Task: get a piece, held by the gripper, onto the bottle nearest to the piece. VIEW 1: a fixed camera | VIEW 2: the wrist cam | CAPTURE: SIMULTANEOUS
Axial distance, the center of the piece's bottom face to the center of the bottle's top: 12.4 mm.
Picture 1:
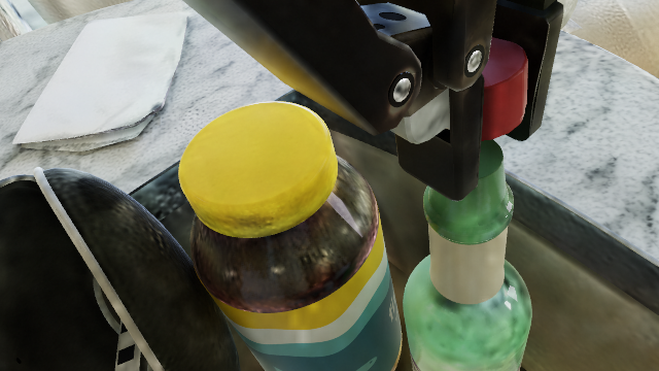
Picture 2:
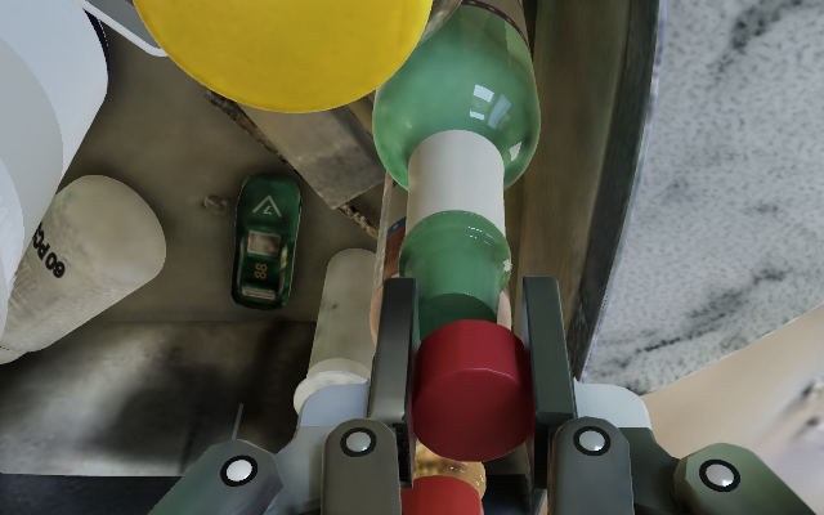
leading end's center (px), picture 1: [476, 112]
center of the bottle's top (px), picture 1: [468, 155]
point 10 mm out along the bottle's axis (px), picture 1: [469, 127]
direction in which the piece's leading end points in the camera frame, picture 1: [0.24, 0.70, 0.67]
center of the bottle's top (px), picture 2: [454, 324]
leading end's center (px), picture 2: [471, 365]
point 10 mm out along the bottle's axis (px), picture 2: [454, 358]
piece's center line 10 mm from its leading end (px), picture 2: [472, 401]
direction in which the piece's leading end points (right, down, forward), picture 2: [0.04, -0.55, 0.84]
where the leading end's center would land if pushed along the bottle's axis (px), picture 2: [470, 322]
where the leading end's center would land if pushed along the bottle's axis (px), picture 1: [474, 147]

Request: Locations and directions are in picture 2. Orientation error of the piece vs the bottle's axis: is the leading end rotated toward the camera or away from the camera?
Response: away

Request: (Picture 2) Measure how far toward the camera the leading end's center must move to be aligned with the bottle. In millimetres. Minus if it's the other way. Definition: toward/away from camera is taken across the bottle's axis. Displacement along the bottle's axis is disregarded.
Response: -0.5
